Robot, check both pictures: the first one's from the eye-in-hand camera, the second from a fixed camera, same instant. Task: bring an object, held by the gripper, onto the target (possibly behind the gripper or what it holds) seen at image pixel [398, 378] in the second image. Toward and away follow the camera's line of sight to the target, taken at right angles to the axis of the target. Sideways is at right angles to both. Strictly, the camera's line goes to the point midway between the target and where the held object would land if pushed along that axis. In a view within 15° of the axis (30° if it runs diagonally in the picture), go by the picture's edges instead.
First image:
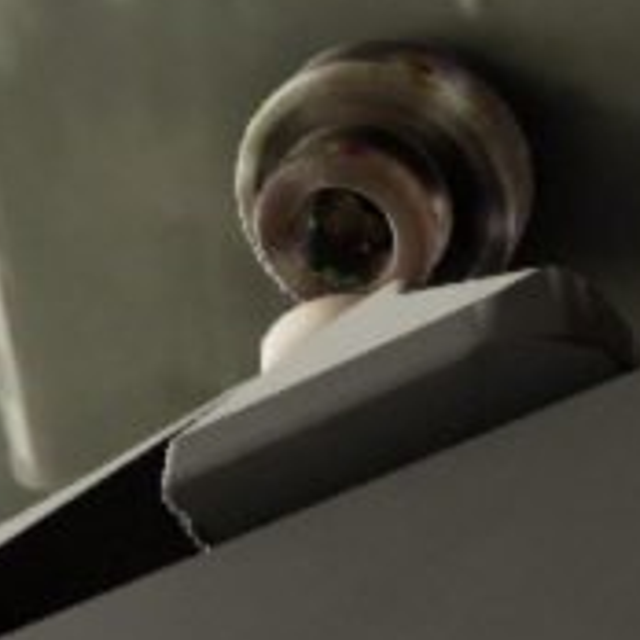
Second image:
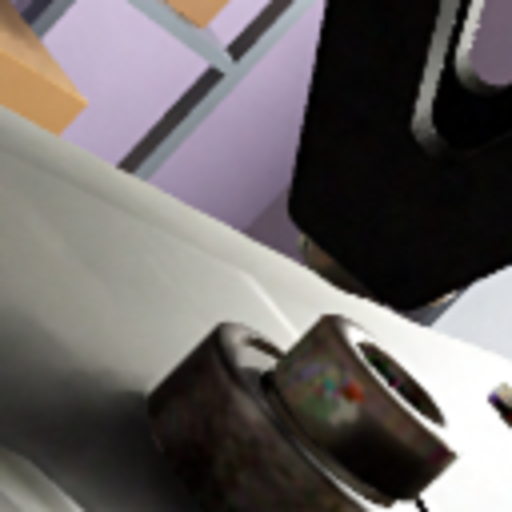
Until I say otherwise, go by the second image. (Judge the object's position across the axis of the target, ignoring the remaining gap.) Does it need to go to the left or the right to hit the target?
right

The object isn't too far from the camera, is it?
Yes, it is.

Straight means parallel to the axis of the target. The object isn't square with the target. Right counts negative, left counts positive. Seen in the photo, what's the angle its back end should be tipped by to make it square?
-24°

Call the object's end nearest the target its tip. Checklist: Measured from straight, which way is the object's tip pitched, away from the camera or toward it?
The tip is pitched 17° away from the camera.

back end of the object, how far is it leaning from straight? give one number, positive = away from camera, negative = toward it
-17°
